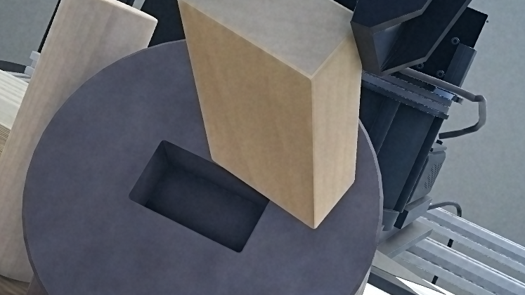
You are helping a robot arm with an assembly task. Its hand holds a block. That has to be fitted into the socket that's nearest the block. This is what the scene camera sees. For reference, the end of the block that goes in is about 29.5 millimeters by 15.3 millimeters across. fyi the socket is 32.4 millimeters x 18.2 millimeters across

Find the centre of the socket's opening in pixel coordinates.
(200, 194)
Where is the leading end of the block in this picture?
(282, 170)
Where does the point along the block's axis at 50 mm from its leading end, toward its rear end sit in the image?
(273, 43)
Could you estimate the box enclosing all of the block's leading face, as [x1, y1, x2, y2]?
[210, 113, 355, 231]
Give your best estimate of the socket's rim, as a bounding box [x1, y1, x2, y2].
[126, 138, 274, 254]
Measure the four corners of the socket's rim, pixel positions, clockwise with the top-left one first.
(162, 138), (274, 191), (240, 254), (126, 197)
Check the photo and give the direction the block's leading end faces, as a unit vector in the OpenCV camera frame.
[0.09, 0.45, 0.89]
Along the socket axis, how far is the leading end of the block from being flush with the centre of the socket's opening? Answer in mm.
23.6 mm
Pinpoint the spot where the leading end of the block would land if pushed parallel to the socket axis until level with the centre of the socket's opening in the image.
(282, 206)
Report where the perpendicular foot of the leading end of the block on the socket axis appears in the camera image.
(191, 158)
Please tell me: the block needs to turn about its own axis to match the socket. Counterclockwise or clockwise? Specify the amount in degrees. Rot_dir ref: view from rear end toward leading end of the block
Counterclockwise, 10.4 degrees
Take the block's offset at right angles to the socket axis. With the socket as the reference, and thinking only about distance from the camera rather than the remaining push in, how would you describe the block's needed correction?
Further from the camera
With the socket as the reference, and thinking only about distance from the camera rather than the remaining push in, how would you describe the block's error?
Closer to the camera than the target
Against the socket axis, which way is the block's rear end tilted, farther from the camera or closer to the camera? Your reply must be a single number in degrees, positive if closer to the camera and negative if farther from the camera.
-4.9
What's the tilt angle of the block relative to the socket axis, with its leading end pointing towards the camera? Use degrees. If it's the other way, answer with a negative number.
4.9
